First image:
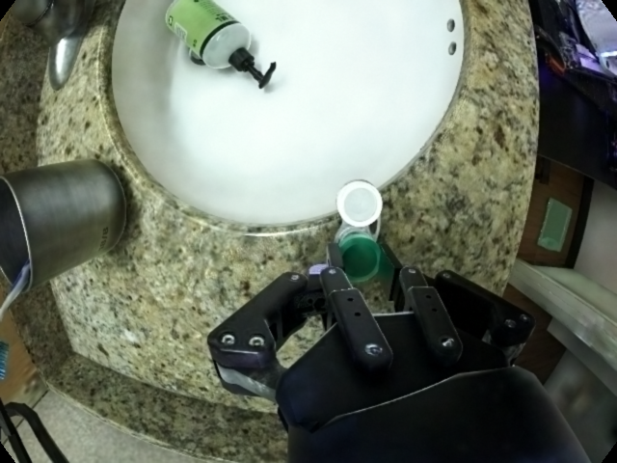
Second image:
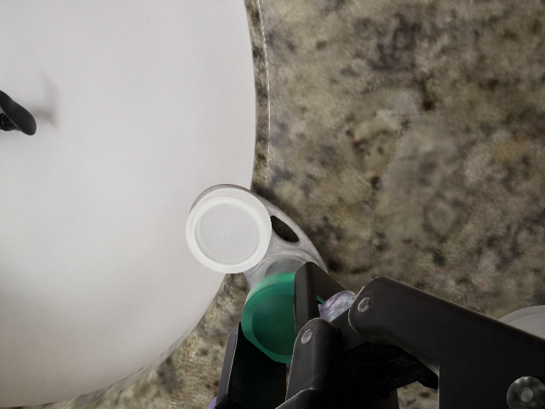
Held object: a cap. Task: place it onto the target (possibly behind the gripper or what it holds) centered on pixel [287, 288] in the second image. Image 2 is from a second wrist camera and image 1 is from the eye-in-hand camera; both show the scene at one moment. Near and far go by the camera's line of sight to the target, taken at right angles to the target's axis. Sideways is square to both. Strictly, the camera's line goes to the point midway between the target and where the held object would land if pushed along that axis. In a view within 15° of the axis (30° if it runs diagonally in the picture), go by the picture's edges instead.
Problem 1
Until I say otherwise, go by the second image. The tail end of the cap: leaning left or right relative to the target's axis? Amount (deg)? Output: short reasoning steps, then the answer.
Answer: Leading end at (288, 311)
10 mm back along its center line: (286, 327)
If it were straight, that would be at (286, 327)
The difference has a component of 0.1 px left
At about 3.02 px/mm, that's 0.1 / 3.02 = 0.0 mm
Its tail end leans asin(0.0 / 10) = 0° that way
Answer: 0°

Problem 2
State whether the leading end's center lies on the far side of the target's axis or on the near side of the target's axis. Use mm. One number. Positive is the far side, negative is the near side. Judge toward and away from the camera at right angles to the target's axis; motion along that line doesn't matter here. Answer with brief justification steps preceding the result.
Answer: The second image: leading end at (288, 311), target at (287, 288)
The first image: leading end at (357, 255), target at (355, 246)
Let g be the gap along the axis, d the offset away from the second image's camera, and s the offset to the right in the second image
s ≈ 1.2 mm
In the second image it looks 7.9 mm out along the axis: 0.48 g + 0.88 d - 0.01 s = 7.9
In the first image it looks -2.2 mm across the axis (right is positive): -0.99 d + 0.11 s = -2.2
Solving: g = 12.2 mm, d = 2.4 mm
Answer: 2.4

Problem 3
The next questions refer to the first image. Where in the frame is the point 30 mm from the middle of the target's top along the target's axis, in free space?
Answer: (364, 262)

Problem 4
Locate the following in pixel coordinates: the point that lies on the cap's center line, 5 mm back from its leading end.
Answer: (358, 258)

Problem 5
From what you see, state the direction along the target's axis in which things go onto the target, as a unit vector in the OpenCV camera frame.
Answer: [0.00, -0.26, 0.96]

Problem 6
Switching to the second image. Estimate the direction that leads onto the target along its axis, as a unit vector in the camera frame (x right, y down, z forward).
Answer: [0.09, -0.32, 0.94]

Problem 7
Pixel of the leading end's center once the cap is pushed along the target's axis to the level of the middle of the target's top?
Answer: (290, 294)

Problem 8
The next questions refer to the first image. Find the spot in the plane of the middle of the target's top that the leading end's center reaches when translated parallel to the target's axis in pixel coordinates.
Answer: (354, 249)

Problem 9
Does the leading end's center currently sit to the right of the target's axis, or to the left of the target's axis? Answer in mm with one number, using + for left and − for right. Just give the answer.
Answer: 2.2

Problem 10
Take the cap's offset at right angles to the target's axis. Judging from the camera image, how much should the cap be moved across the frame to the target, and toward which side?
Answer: 2.2 mm toward the right
